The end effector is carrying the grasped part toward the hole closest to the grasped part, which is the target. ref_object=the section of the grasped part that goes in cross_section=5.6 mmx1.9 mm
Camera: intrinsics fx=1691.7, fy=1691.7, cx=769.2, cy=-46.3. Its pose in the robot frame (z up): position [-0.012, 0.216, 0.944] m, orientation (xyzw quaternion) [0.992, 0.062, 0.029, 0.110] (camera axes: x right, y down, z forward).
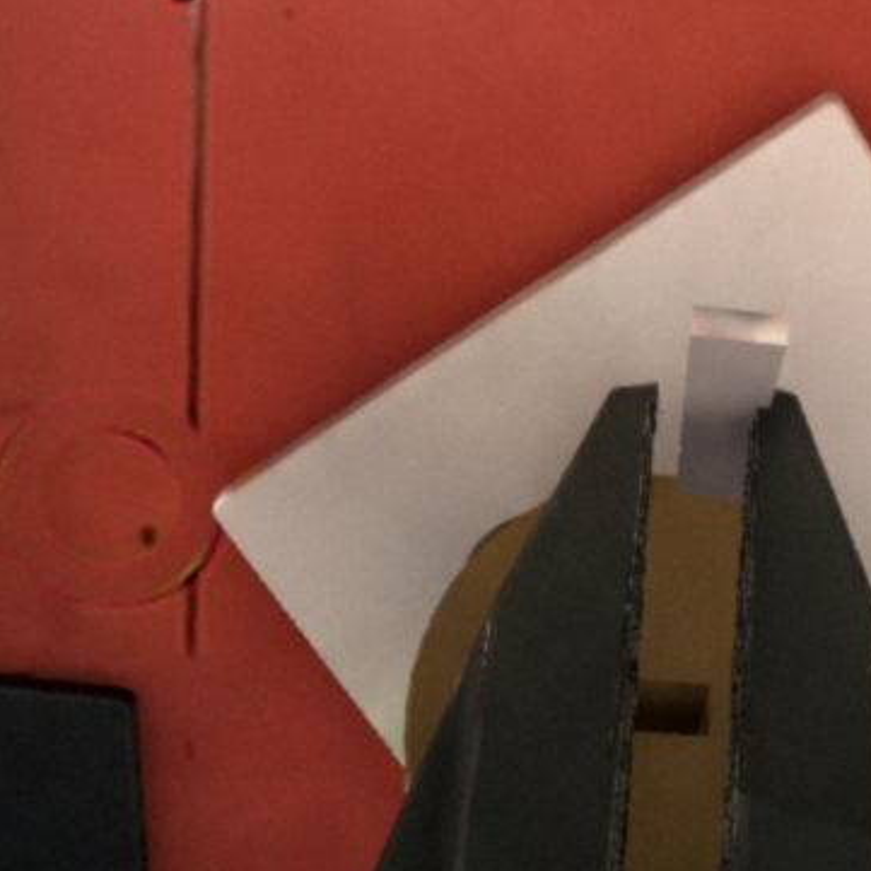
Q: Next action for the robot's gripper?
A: Swing the grasped part's back end 9 degrees farther from the camera, pivoting on its leading end. Shift the grasped part 4.1 mm closer to the camera. Then guide it straight in.

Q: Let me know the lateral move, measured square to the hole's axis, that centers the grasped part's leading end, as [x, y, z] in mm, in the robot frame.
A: [-0.5, -2.2, 3.4]

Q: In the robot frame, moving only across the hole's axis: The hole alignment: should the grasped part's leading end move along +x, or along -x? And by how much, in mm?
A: 0.5 mm -x

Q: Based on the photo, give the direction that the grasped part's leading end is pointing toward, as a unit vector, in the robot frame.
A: [0.03, -0.74, -0.67]

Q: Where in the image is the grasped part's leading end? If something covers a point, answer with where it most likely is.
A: (713, 488)

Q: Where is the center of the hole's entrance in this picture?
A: (664, 706)

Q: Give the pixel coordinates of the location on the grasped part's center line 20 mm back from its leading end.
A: (733, 391)

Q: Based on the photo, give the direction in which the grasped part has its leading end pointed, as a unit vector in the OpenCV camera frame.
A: [-0.09, 0.58, 0.81]

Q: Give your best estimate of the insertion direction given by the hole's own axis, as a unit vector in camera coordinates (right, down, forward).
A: [-0.13, 0.70, 0.71]

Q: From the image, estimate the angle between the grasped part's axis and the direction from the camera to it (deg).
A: 18

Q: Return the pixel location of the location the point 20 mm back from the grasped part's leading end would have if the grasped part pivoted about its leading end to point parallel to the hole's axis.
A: (746, 347)

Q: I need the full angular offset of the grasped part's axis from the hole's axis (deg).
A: 9
